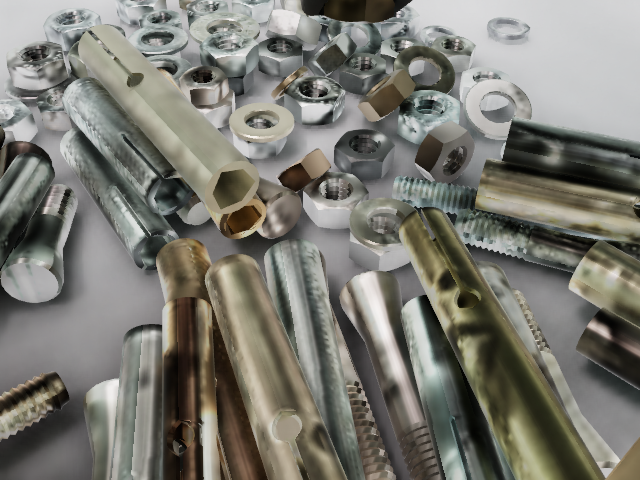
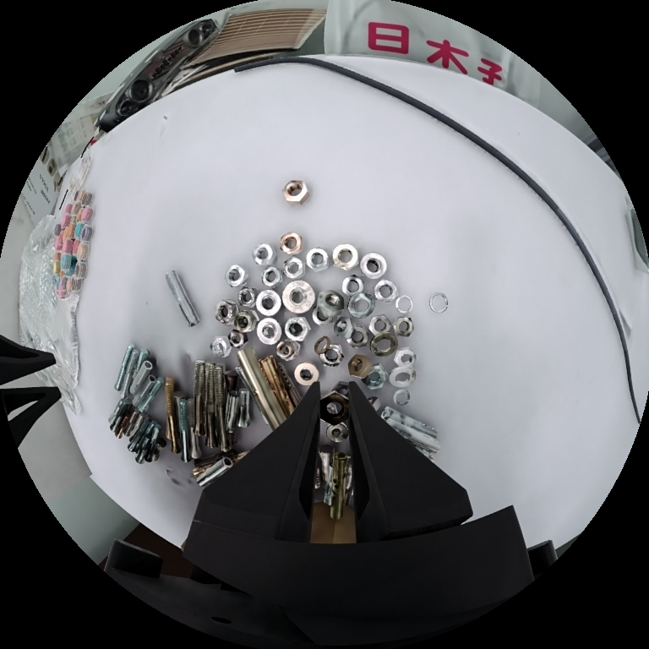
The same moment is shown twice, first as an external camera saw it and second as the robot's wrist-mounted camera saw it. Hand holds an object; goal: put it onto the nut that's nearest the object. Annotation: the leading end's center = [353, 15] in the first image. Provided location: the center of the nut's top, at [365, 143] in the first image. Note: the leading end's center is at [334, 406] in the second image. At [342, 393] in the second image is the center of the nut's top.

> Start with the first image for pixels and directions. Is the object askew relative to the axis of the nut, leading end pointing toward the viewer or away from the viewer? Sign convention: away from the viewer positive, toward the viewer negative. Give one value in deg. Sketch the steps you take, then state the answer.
If it were straight, the object would be seen about 64° from end-on
It's seen about 79° from end-on
Its tail end leans 79 - 64 = 15° away from the viewer, so its leading end points toward the viewer
So: -15
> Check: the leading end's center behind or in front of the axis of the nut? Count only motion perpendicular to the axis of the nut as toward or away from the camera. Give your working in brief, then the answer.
The first image: leading end at [353, 15], nut at [365, 143]
The second image: leading end at [334, 406], nut at [342, 393]
Let g be the gap along the axis, d the offset away from the first image's camera, and s the offset to the right in the first image
s ≈ -4.1 mm
In the first image it looks 26.6 mm out along the axis: 0.81 g + 0.58 d + 0.01 s = 26.6
In the second image it looks 7.0 mm out along the axis: 0.39 g - 0.91 d + 0.15 s = 7.0
Solving: g = 29.8 mm, d = 4.4 mm
So: Behind
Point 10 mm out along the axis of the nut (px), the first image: [367, 107]
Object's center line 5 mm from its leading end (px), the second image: [334, 408]
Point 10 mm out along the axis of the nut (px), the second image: [341, 400]
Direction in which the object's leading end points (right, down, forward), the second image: [0.02, 0.14, 0.99]
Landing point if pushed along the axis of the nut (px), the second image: [338, 386]
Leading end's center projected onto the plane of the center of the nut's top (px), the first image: [348, 132]
